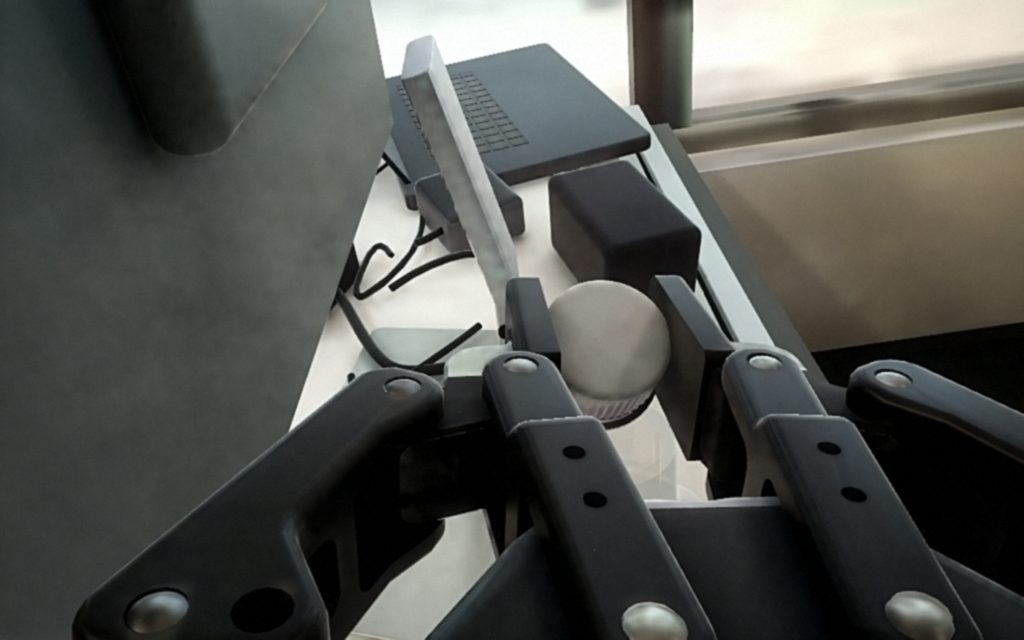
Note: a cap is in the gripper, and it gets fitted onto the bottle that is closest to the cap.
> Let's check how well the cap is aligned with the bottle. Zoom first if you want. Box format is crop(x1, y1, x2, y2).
crop(440, 280, 740, 580)
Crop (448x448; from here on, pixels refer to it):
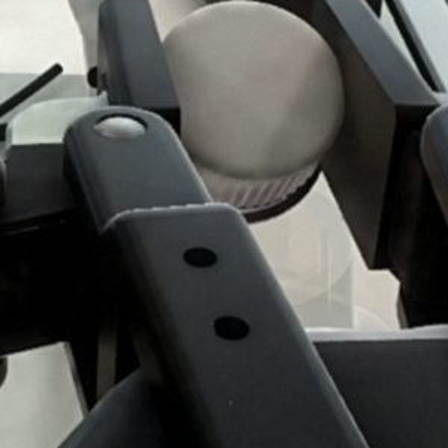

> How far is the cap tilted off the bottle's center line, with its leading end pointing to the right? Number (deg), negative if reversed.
-12

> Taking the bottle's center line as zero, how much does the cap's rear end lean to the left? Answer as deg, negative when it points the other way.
-12

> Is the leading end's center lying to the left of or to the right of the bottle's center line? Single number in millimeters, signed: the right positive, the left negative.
-3.2

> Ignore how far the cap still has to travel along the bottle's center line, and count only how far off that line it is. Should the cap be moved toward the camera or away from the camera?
toward the camera

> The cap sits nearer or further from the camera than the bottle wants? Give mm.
Further, 3.5 mm.

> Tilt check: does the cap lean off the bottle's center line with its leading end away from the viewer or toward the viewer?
away
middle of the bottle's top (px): (258, 243)
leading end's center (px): (228, 133)
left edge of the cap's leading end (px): (130, 131)
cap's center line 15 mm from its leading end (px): (248, 88)
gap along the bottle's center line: 18.1 mm
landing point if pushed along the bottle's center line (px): (235, 228)
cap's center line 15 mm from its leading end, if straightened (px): (222, 45)
